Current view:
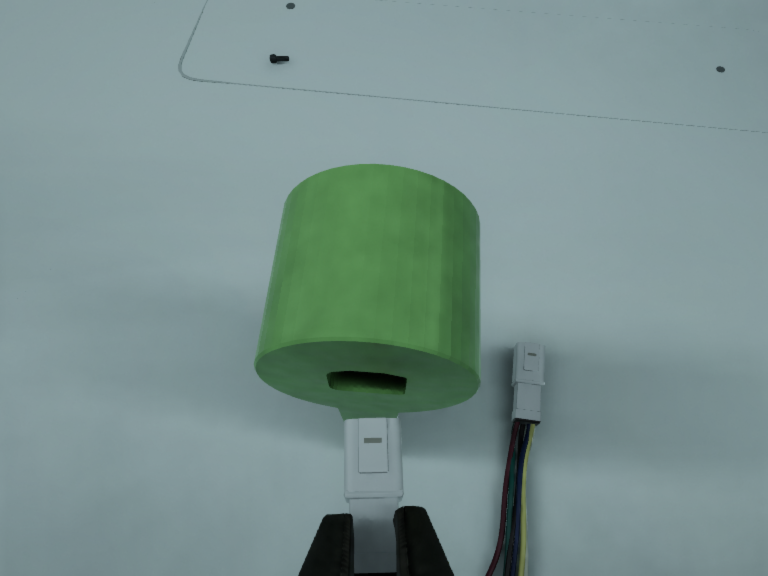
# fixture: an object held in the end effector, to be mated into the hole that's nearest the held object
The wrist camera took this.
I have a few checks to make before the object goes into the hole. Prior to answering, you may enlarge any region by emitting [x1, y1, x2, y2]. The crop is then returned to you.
[260, 276, 560, 576]
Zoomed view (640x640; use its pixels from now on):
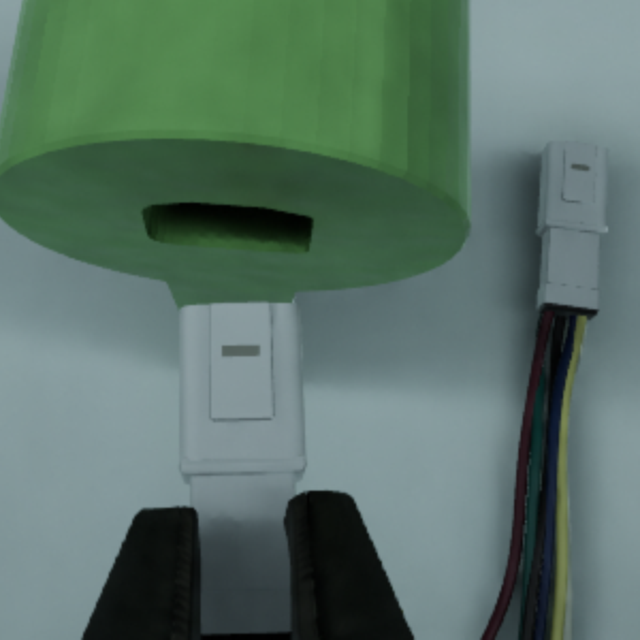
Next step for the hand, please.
Tilt the object's back end 3° left, pivoting on its leading end. Move the object 1.9 mm left and 2.9 mm to the far side. Then guide it straight in.
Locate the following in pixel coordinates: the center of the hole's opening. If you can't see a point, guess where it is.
(227, 227)
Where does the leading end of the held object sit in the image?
(240, 310)
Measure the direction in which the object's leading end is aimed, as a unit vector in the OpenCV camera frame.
[0.02, -0.89, 0.45]
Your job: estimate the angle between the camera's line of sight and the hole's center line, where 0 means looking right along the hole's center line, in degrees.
73
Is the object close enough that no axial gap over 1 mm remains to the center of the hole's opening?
no
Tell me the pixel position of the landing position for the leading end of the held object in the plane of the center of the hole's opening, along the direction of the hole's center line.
(248, 220)
